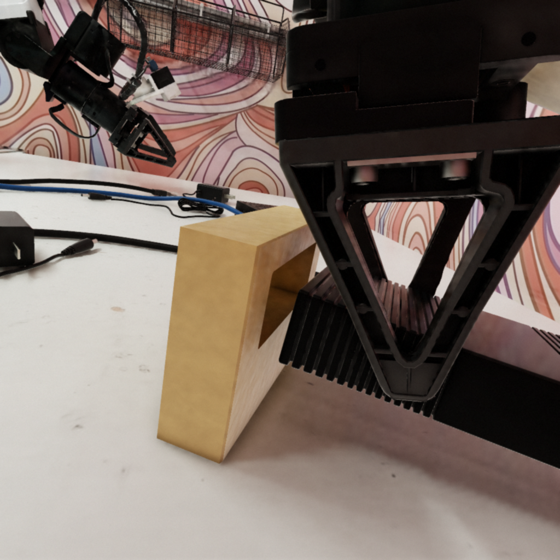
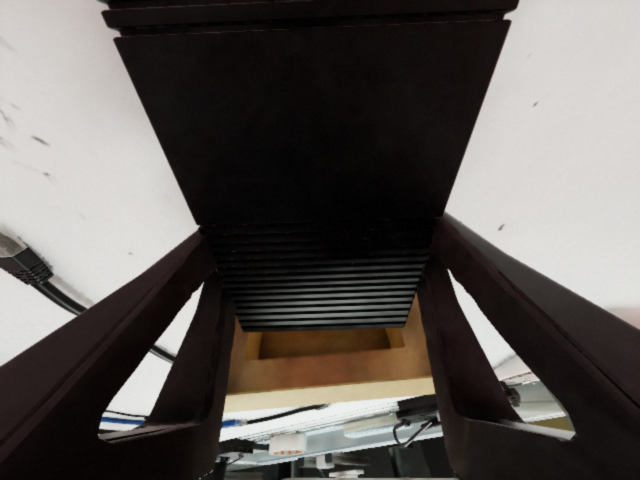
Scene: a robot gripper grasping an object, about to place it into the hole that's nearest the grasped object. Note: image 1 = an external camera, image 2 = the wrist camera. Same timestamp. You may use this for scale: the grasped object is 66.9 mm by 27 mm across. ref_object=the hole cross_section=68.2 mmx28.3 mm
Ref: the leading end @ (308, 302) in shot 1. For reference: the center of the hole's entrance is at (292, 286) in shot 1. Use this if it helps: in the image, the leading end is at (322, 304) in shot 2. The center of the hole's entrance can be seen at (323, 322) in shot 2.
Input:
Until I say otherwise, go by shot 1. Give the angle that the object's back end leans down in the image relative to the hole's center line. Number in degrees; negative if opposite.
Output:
3
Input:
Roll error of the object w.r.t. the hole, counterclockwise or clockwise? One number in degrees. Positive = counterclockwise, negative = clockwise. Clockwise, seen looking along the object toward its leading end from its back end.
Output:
-3
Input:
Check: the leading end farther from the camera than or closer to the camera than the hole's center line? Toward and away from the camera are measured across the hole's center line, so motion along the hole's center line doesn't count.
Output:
Farther
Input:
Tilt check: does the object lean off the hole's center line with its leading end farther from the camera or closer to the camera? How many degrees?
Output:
1 degree closer
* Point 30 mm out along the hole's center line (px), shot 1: (364, 306)
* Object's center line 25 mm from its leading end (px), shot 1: (367, 323)
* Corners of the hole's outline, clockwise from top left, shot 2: (254, 302), (386, 291), (406, 347), (243, 361)
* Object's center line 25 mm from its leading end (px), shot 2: (321, 264)
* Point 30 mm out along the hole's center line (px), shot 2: (320, 281)
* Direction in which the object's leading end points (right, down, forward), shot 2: [0.03, 0.80, 0.60]
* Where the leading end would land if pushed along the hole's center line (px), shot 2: (323, 313)
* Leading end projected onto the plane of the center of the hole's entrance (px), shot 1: (289, 296)
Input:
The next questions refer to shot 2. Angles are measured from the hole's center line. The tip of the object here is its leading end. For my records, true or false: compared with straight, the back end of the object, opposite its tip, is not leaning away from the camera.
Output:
False
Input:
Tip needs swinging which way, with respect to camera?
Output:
Away from the camera.
